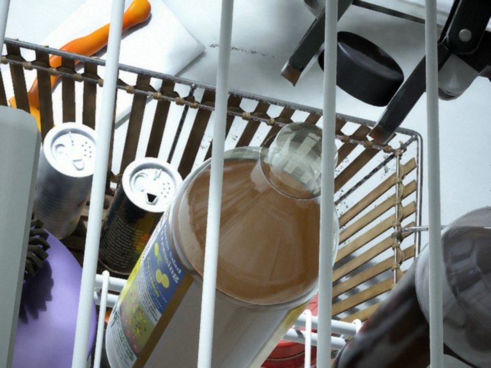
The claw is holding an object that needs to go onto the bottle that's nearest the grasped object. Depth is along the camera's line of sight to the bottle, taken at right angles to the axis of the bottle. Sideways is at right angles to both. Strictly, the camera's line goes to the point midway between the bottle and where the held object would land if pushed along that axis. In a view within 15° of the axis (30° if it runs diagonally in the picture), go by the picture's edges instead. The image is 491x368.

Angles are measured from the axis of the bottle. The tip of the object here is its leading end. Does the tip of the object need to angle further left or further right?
Further right
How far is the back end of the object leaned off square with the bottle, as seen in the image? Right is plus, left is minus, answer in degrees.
2°
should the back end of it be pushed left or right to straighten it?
left
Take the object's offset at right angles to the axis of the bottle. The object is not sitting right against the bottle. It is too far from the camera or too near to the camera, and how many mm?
Too far from the camera, by 13.3 mm.
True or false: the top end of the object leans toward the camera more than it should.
False
